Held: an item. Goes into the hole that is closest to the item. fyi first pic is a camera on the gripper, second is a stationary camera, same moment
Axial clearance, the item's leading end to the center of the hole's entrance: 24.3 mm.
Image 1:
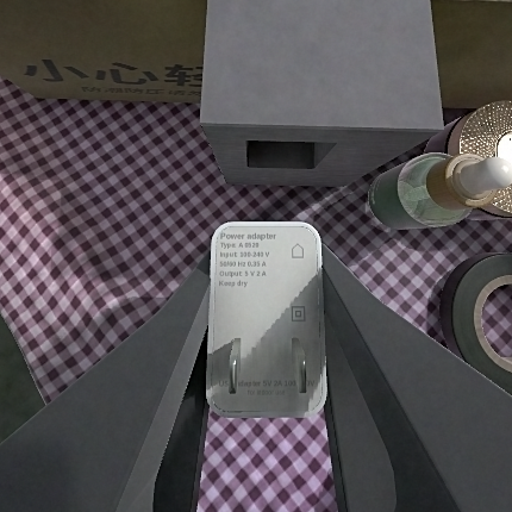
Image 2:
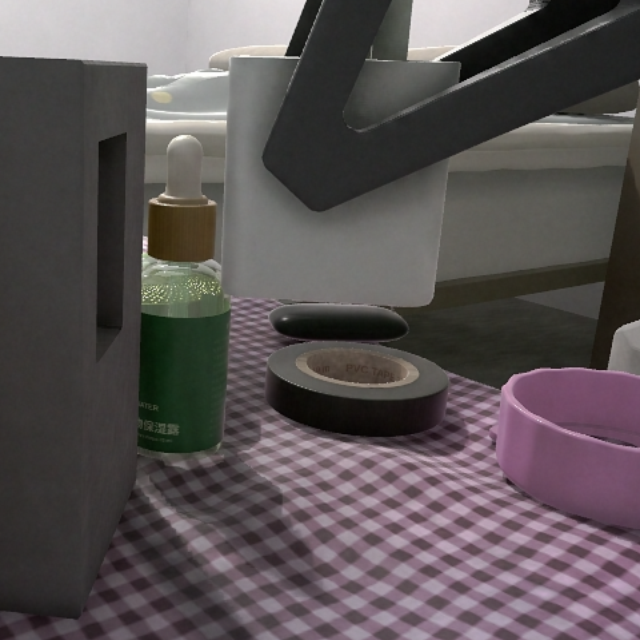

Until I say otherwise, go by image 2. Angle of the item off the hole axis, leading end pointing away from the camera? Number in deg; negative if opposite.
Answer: -1
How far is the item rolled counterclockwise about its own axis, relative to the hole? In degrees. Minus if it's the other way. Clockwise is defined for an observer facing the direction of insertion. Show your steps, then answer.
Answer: Across its leading end, its midline runs from [222, 281] to [231, 55]
Matched to the hole, that would run from [222, 281] to [232, 55]
So it's rolled about 1° counterclockwise
=> +1
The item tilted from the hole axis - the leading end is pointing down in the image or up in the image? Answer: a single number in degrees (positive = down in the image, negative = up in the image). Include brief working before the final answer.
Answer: Leading end at [227, 172]
30 mm back along its center line: [383, 179]
If it were straight, that would be at [383, 181]
The difference has a component of 2.5 px up in the image
At about 5.31 px/mm, that's 2.5 / 5.31 = 0.5 mm
Its rear end leans asin(0.5 / 30) = 1° that way, so its leading end points down in the image
=> +1
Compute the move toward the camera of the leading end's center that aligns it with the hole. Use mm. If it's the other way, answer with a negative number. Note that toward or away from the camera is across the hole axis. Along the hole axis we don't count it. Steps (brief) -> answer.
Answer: Image 2: leading end at [227, 172], hole at [111, 244]
Image 1: leading end at [264, 225], hole at [285, 157]
Let g be the gap along the axis, d the offset away from image 2's camera, and s the offset downward in image 2
s ≈ -15.9 mm
In image 2 it looks 21.6 mm out along the axis: 0.98 g + 0.2 d + 0.01 s = 21.6
In image 1 it looks -5.9 mm across the axis (right is positive): 0.97 d - 0.24 s = -5.9
Solving: g = 24.2 mm, d = -10.0 mm
=> -10.0
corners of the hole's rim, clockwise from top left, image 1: [245, 140], [337, 142], [313, 169], [247, 167]
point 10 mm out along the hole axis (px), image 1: [285, 185]
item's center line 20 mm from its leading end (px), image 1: [265, 299]
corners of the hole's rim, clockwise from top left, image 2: [98, 141], [126, 132], [122, 328], [95, 366]
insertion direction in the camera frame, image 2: [-0.99, -0.08, 0.11]
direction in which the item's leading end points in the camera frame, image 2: [-0.99, -0.06, 0.10]
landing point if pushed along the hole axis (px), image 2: [105, 166]
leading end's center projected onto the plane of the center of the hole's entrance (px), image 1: [266, 145]
